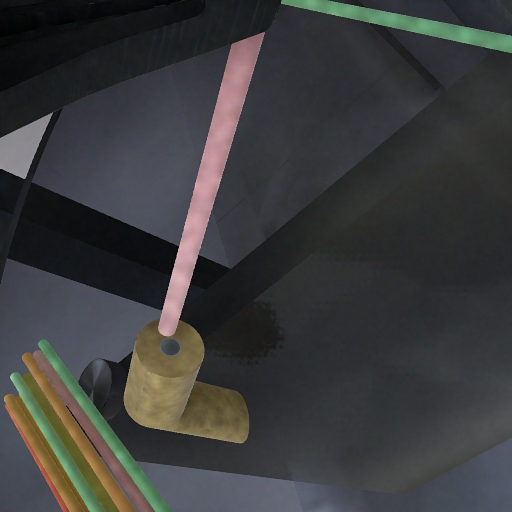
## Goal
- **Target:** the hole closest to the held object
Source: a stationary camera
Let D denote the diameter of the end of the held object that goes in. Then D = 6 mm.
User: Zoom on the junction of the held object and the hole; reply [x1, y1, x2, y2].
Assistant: [110, 270, 220, 380]
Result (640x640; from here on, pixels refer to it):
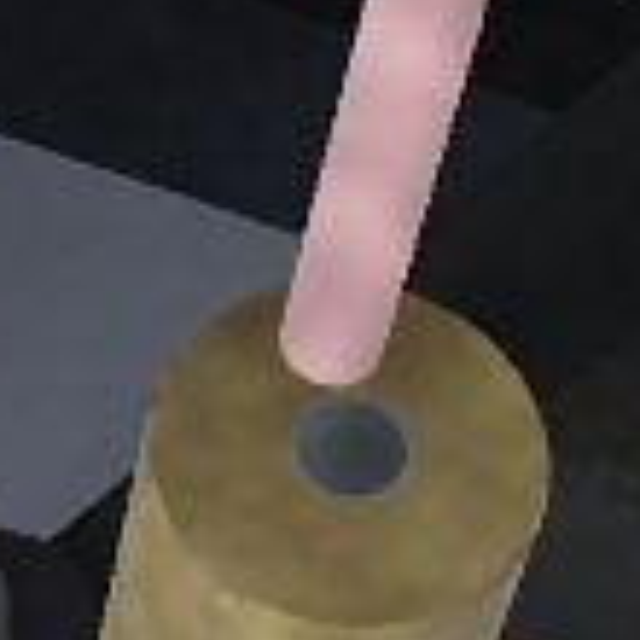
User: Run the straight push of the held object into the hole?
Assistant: No. Move the held object 2.8 mm right. Then push it straight in.
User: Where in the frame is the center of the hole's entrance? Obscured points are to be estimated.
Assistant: (351, 448)
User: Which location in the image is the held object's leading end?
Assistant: (331, 341)
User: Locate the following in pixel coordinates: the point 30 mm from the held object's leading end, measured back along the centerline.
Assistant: (418, 30)
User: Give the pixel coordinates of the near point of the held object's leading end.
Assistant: (319, 384)
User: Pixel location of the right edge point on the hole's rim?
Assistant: (405, 462)
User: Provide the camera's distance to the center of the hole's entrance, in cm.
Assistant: 23.3 cm
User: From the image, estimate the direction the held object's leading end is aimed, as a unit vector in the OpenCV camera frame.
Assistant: [-0.25, 0.62, 0.75]
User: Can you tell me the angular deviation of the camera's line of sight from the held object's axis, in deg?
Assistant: 33°
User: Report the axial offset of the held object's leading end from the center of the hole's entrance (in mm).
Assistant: 10.6 mm
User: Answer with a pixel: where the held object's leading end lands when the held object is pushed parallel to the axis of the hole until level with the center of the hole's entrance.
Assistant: (305, 437)
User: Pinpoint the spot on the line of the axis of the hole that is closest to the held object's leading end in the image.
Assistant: (378, 353)
